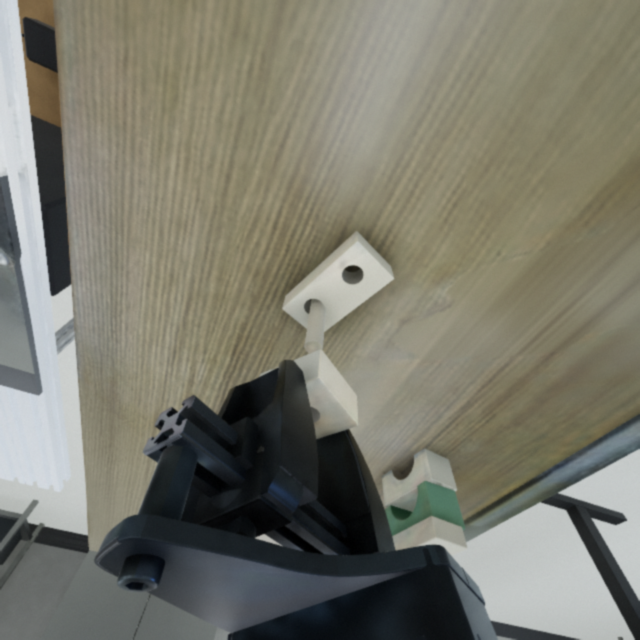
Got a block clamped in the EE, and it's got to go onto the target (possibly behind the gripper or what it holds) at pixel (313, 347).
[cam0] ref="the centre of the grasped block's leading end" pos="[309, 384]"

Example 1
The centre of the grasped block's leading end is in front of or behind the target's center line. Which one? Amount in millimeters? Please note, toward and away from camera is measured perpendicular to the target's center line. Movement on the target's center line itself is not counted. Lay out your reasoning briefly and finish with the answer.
Leading end at [309, 384], target at [313, 347]
Gap along the axis ≈ 28.8 mm
Pushed straight on, it lands at [314, 340]
Its miss has a component of 7.5 px toward the viewer
Scale that way ≈ 1.57 px/mm
Offset = 7.5 / 1.57 = 4.8 mm
Final answer: in front, 4.8 mm
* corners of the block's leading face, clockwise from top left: [259, 373], [320, 347], [358, 395], [300, 416]
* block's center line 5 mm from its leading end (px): [308, 394]
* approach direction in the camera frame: [0.06, -0.58, 0.81]
